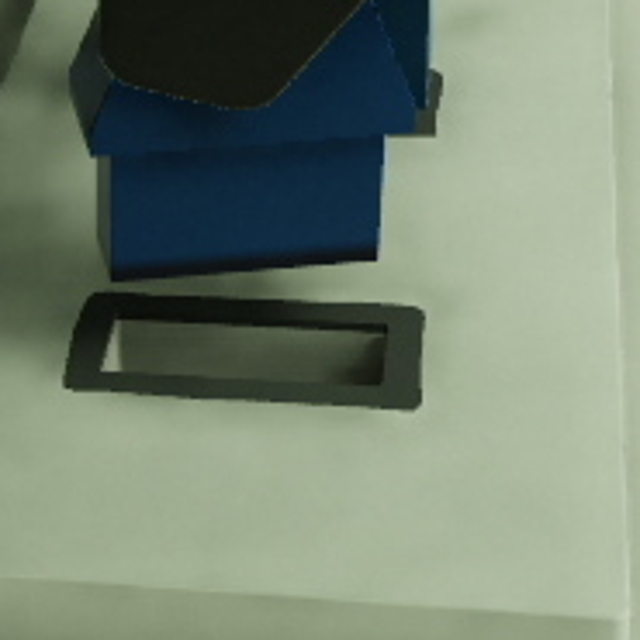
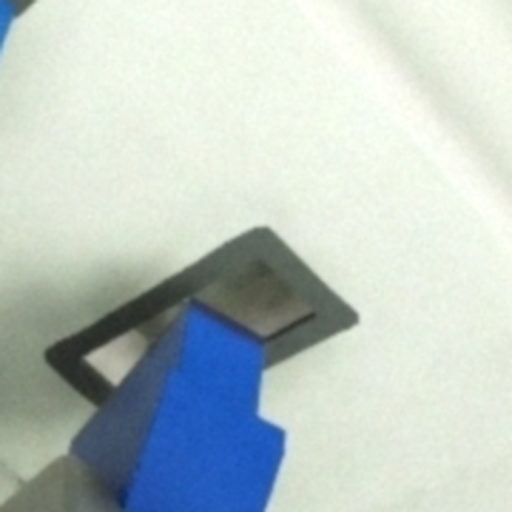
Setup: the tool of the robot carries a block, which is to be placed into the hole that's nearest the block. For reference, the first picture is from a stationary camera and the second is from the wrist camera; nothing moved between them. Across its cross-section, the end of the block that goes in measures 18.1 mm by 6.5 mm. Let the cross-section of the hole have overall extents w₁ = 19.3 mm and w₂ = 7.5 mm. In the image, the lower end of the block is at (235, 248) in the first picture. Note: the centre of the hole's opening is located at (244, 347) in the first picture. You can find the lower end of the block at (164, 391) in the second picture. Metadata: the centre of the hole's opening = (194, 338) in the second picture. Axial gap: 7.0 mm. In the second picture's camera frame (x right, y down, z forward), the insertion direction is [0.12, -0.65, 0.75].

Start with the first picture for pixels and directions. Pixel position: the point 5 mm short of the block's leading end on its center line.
(237, 183)

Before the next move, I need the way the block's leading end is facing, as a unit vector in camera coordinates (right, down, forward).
[0.02, 0.89, 0.47]

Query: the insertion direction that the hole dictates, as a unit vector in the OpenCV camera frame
[0.06, 0.86, 0.51]

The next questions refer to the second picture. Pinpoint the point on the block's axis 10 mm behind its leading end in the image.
(147, 486)

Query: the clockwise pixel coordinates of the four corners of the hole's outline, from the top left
(76, 360), (259, 256), (319, 316), (135, 412)

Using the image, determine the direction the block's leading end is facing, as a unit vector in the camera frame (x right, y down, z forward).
[0.13, -0.60, 0.79]

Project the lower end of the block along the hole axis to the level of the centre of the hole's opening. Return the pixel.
(174, 329)

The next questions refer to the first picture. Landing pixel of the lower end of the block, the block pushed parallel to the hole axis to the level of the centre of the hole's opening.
(238, 332)

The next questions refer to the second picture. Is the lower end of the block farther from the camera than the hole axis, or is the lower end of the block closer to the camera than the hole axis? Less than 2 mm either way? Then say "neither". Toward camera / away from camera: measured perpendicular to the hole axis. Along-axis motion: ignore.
neither

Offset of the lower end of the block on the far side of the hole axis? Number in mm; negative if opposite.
-0.7

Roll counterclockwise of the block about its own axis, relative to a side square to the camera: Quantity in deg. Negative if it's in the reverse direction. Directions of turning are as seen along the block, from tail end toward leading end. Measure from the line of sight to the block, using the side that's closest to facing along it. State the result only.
-24

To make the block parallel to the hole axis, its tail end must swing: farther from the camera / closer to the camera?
Farther

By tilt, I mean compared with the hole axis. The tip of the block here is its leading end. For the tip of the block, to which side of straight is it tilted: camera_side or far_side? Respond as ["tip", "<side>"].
["tip", "far_side"]

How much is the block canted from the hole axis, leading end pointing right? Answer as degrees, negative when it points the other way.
1

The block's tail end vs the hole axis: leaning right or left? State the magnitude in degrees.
Left, 1 deg

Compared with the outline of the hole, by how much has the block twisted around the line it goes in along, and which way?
Anticlockwise, 18°.

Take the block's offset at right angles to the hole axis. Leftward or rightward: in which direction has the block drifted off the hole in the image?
Leftward

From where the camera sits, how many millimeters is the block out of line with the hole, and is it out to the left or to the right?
1.7 mm, to the left
